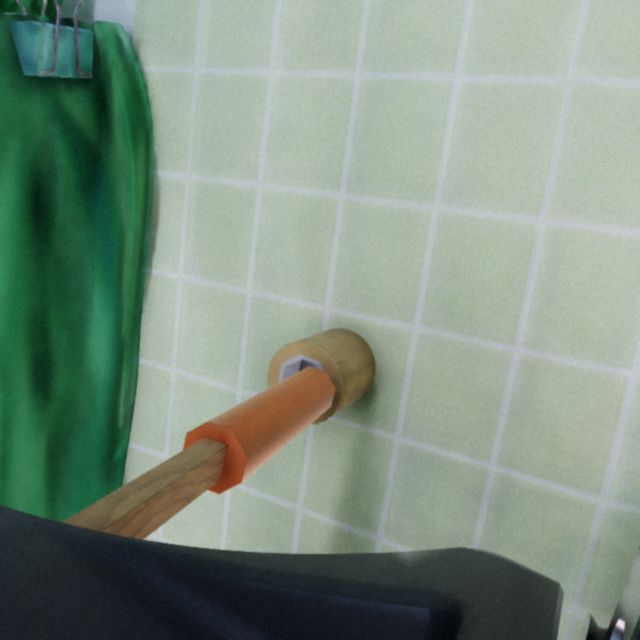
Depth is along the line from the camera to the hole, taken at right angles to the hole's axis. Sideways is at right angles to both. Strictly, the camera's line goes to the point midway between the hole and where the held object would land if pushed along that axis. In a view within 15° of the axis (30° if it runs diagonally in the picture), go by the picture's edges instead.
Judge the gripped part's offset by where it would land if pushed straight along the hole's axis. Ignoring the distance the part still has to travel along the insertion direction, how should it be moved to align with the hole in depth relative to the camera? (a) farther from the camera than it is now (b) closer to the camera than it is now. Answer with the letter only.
a

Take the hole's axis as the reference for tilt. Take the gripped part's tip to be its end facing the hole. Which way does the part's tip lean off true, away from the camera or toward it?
Away

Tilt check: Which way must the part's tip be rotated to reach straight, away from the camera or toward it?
The tip must be rotated 8.9° toward the camera.

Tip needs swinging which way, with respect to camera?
Toward the camera.

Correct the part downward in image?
No

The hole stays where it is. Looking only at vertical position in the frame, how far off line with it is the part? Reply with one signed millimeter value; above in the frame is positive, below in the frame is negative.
-4 mm

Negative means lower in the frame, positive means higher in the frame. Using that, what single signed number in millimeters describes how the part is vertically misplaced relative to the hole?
-4 mm
